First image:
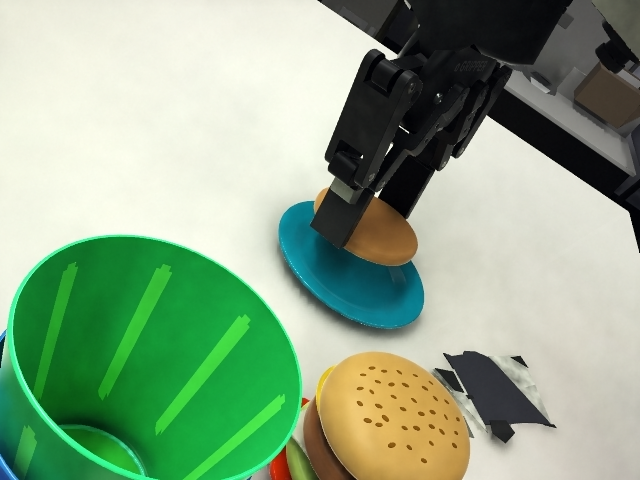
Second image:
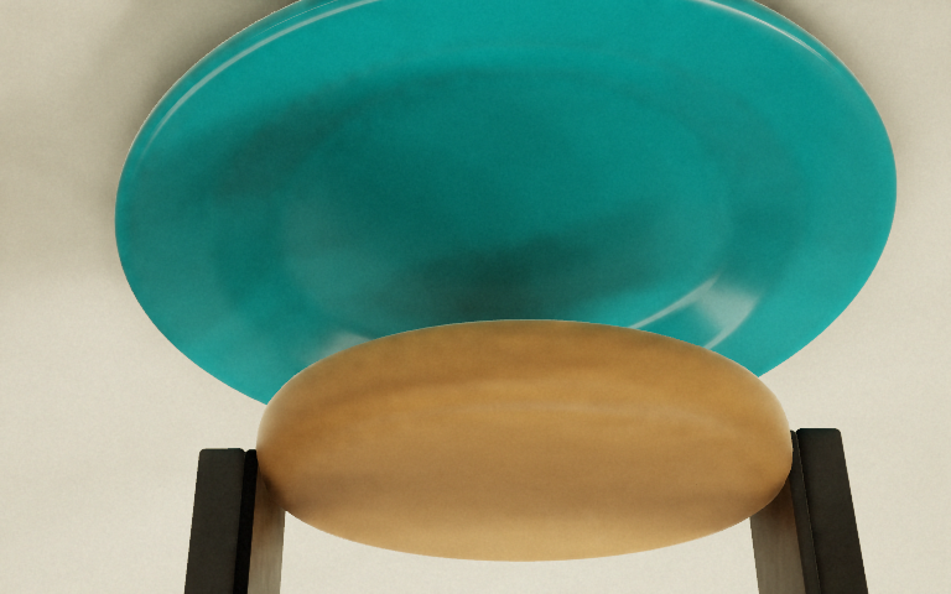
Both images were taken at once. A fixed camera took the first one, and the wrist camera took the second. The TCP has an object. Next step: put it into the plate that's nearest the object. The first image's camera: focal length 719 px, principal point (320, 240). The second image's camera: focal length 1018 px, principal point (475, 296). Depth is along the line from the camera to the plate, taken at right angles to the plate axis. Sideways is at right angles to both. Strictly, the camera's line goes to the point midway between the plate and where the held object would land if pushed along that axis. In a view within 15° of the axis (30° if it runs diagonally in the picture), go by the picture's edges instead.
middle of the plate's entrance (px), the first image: (354, 259)
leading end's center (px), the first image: (362, 231)
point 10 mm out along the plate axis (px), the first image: (362, 248)
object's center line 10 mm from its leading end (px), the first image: (370, 217)
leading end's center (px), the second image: (520, 425)
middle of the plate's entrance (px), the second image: (508, 279)
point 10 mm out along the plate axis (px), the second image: (512, 342)
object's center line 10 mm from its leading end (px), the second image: (521, 501)
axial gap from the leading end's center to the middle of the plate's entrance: 18.6 mm
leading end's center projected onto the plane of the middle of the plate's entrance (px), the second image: (512, 306)
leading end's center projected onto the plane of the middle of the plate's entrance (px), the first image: (346, 252)
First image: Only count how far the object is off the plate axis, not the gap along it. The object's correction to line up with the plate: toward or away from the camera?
Toward
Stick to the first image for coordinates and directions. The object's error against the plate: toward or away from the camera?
Away
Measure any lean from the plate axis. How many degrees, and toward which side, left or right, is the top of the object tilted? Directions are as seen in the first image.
5 degrees, left
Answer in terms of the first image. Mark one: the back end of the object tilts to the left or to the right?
left
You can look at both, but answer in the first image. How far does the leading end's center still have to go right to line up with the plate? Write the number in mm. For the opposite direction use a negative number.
+6.4
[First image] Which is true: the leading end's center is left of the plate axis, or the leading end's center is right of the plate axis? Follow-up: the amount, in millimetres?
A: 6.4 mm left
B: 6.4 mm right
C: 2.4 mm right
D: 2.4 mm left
A
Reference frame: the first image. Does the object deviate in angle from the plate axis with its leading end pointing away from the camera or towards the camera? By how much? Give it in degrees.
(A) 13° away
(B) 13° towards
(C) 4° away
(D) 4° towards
D
